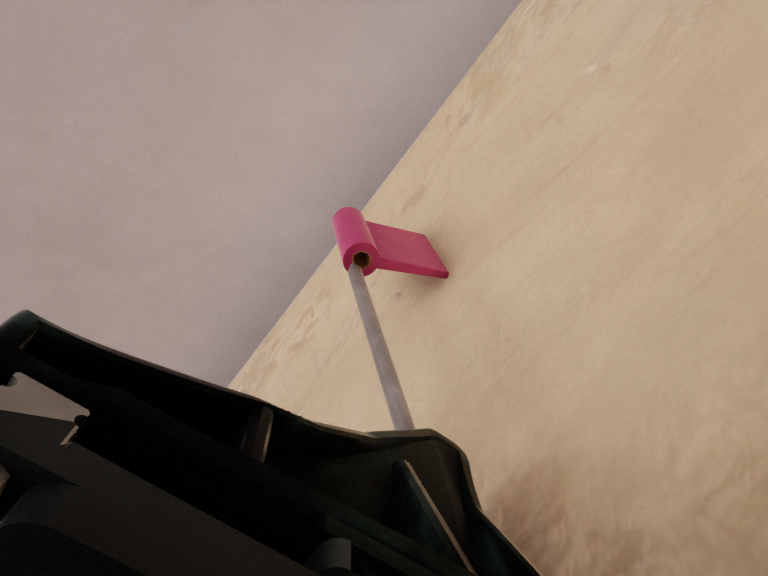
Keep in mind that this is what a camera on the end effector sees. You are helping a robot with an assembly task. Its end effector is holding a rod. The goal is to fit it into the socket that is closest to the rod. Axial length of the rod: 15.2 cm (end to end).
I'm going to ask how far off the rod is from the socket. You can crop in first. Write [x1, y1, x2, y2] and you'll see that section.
[290, 210, 390, 310]
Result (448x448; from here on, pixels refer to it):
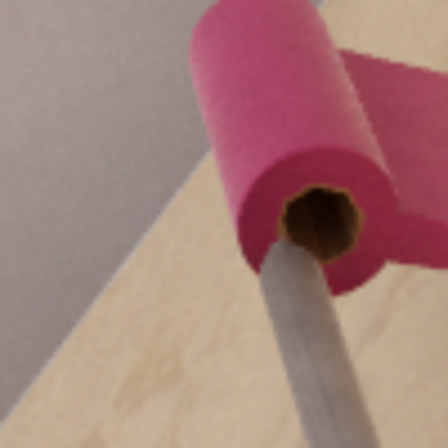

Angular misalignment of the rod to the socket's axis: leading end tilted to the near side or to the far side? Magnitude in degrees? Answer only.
near side, 5°

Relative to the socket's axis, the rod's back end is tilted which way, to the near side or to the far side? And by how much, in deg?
far side, 5°
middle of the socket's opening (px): [320, 224]
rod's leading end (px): [280, 245]
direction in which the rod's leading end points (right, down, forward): [-0.19, -0.51, 0.84]
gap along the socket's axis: 3 mm
